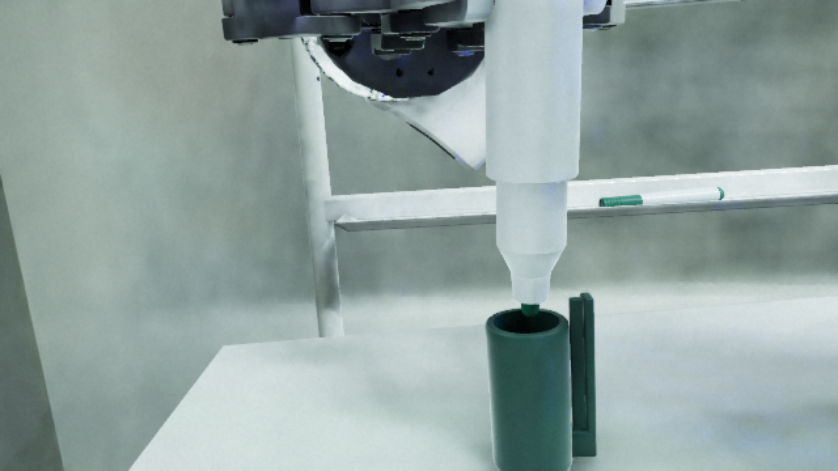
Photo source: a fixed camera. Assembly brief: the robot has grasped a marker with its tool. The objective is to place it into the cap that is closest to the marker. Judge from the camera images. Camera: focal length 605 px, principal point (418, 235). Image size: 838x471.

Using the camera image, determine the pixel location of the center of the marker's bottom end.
(530, 315)

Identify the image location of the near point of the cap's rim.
(526, 334)

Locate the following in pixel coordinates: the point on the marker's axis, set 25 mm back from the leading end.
(531, 199)

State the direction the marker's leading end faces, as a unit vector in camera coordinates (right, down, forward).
[0.05, 0.95, 0.30]

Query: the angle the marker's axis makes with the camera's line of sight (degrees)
65

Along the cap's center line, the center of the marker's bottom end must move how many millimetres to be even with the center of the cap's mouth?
2.0 mm

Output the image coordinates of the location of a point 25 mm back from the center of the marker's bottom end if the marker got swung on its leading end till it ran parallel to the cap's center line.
(526, 197)

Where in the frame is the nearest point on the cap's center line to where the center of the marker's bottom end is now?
(526, 312)

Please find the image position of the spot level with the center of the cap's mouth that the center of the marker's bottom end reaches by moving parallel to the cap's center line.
(530, 324)

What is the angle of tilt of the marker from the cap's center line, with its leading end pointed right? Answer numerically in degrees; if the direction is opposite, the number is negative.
-2

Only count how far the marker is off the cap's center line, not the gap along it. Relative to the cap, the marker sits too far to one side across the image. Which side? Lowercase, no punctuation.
right

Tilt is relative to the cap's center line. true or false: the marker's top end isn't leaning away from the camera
true

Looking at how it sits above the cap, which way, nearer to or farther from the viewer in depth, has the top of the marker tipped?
Toward the viewer

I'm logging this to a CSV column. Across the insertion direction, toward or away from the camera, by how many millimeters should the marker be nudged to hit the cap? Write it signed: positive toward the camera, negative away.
-1.8
